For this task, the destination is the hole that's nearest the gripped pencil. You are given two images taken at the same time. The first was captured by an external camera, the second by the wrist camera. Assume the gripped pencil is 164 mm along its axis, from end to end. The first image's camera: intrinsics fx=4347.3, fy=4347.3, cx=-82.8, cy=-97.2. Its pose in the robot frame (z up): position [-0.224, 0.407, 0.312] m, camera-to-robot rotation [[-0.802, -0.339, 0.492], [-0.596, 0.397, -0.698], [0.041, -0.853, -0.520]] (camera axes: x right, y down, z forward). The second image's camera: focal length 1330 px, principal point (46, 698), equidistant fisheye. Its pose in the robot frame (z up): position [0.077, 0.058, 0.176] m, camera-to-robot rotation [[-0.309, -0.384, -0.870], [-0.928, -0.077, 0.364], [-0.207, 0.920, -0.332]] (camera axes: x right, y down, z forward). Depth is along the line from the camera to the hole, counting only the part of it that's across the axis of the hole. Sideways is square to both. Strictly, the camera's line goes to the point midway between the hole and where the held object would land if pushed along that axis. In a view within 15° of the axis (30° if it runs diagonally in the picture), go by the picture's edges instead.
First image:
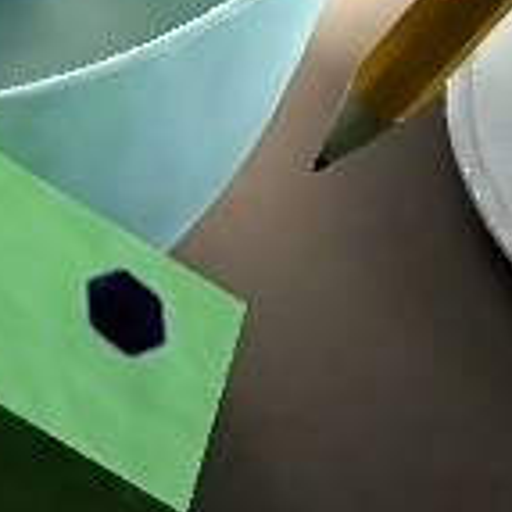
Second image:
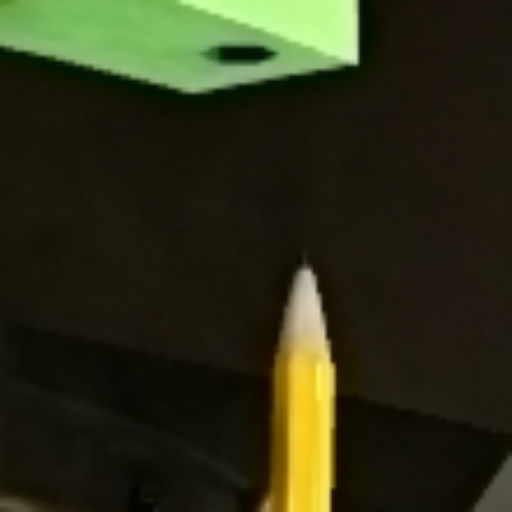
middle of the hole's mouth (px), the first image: (126, 312)
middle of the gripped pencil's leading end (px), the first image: (314, 169)
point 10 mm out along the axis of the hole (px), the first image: (177, 268)
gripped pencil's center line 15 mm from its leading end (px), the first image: (390, 85)
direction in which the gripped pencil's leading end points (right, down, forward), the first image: [-0.43, 0.59, 0.69]
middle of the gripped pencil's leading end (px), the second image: (304, 250)
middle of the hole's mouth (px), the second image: (238, 54)
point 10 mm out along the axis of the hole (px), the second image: (240, 127)
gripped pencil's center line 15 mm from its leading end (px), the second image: (303, 365)
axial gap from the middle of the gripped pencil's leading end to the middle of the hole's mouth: 26.1 mm
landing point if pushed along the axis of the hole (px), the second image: (301, 54)
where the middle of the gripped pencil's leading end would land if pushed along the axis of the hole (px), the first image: (177, 288)

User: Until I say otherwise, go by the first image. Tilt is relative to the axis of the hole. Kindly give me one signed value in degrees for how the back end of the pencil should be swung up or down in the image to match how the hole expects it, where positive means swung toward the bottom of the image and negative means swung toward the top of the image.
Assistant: +5°

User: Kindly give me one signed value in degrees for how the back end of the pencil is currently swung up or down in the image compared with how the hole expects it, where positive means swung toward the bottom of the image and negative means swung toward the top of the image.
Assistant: -5°

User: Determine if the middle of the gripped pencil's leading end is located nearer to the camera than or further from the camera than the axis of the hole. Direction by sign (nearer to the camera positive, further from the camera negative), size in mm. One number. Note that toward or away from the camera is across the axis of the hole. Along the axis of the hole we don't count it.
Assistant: -7.9

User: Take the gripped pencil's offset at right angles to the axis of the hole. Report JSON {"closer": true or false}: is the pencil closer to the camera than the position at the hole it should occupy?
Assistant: {"closer": false}

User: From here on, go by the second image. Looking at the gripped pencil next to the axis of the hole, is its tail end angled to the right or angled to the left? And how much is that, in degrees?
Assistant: 0°

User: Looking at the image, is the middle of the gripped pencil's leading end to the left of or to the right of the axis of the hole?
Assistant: right

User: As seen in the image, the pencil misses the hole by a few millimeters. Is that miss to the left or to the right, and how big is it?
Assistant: To the right, 8.0 mm
